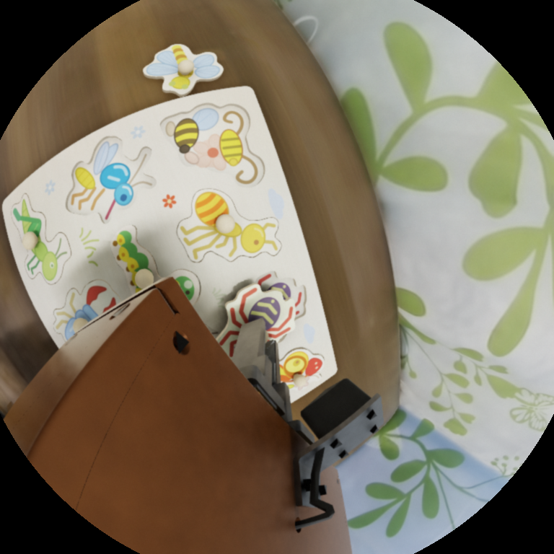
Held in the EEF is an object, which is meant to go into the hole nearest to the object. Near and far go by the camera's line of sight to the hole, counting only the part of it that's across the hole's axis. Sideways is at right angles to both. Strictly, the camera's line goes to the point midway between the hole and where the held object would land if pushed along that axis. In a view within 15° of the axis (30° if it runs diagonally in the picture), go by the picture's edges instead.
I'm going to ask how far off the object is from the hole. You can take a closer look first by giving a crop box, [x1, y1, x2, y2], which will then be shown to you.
[160, 220, 350, 410]
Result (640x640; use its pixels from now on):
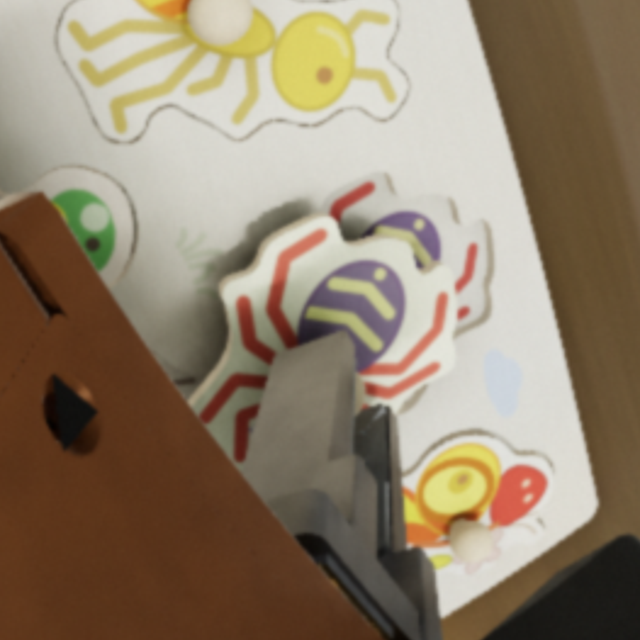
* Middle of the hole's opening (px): (382, 308)
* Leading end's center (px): (328, 356)
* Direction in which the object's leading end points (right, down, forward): [-0.43, -0.20, 0.88]
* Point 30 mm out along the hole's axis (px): (442, 359)
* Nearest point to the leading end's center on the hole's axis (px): (401, 324)
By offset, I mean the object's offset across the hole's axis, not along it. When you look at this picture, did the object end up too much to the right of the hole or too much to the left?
left
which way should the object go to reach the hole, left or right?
right
